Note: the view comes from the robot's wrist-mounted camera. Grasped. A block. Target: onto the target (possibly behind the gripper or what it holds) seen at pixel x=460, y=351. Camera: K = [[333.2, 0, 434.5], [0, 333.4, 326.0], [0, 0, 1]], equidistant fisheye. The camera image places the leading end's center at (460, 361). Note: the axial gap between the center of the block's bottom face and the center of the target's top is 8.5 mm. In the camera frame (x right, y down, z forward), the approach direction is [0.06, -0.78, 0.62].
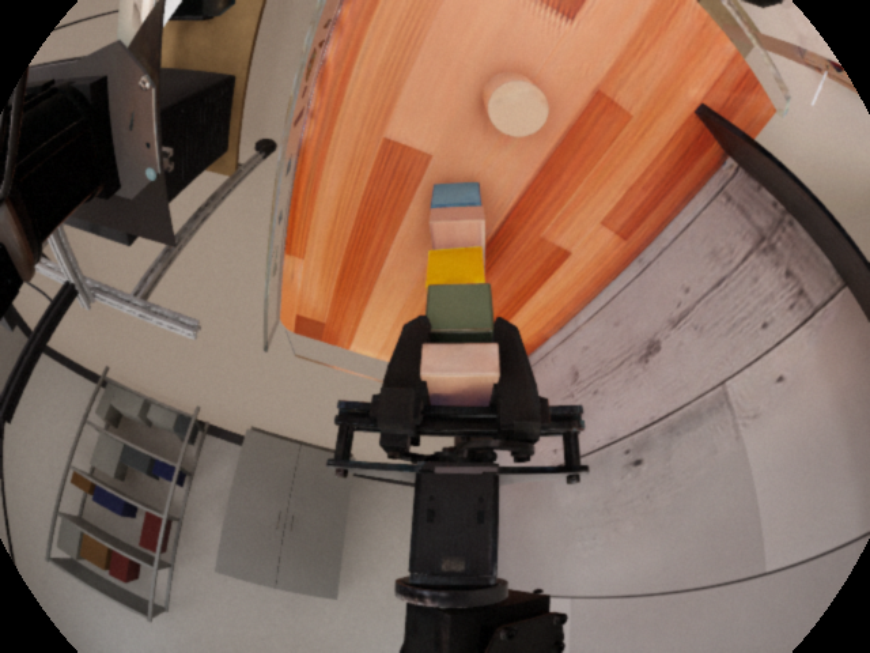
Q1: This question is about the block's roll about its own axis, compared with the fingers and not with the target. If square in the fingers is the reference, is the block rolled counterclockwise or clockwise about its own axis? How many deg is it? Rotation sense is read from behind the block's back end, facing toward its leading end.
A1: Counterclockwise, 2 degrees
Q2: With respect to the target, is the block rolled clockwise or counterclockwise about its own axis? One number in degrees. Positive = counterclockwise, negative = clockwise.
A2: -1
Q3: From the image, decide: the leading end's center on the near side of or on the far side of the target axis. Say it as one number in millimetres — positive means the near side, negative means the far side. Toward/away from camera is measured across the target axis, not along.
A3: 4.7
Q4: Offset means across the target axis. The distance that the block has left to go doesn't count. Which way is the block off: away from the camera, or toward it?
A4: toward
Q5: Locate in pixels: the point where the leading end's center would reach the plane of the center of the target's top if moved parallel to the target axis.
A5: (461, 345)
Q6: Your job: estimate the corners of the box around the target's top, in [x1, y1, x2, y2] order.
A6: [423, 330, 495, 368]
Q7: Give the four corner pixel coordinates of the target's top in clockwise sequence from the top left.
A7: (423, 332), (495, 330), (492, 368), (430, 368)
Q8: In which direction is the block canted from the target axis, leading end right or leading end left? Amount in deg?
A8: 0 degrees
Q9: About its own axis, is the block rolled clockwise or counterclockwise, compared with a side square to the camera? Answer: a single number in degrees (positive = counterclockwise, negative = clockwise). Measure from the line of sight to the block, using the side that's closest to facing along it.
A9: 2
